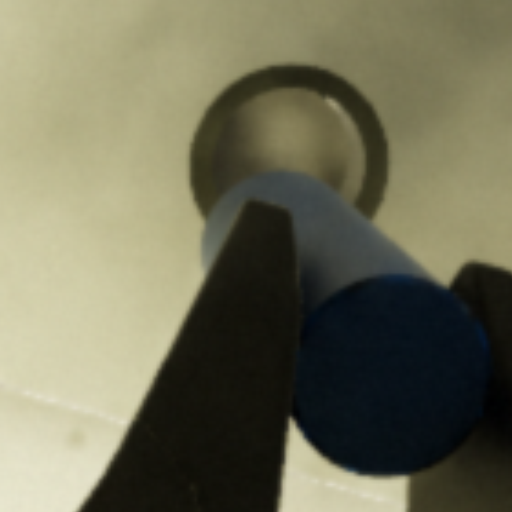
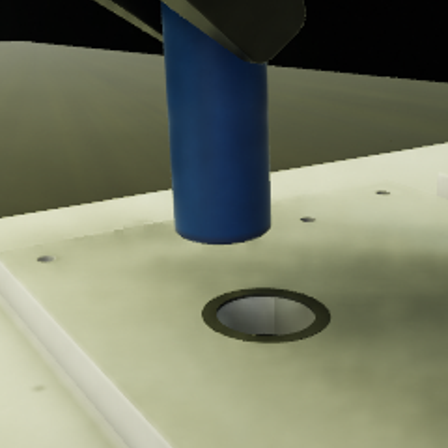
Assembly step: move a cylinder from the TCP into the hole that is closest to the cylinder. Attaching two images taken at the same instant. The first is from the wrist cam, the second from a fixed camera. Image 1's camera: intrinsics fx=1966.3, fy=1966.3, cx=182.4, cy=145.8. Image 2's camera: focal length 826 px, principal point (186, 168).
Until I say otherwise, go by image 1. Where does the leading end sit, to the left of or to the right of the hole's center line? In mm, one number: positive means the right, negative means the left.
-4.4
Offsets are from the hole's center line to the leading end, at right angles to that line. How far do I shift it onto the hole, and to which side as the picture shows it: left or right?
4.4 mm to the right
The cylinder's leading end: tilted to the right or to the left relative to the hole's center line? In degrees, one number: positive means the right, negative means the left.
1
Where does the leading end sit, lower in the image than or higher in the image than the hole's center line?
lower
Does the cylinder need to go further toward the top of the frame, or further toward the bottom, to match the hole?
Further toward the top
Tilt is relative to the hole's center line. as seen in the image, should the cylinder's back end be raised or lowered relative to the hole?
it should be raised.
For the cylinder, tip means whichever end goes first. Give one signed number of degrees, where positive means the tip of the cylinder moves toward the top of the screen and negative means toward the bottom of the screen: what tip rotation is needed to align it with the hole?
-2
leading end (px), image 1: (278, 247)
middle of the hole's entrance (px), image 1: (289, 166)
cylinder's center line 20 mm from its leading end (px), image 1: (317, 292)
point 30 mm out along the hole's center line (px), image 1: (353, 207)
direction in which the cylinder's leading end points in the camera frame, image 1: [-0.13, -0.15, 0.98]
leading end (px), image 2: (223, 228)
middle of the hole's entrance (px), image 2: (265, 313)
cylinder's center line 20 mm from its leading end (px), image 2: (217, 110)
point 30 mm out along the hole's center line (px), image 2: (267, 144)
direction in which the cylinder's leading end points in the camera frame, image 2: [0.05, 0.96, 0.27]
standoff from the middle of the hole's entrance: 16.2 mm
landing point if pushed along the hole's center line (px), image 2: (223, 317)
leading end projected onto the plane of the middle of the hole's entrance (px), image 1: (249, 222)
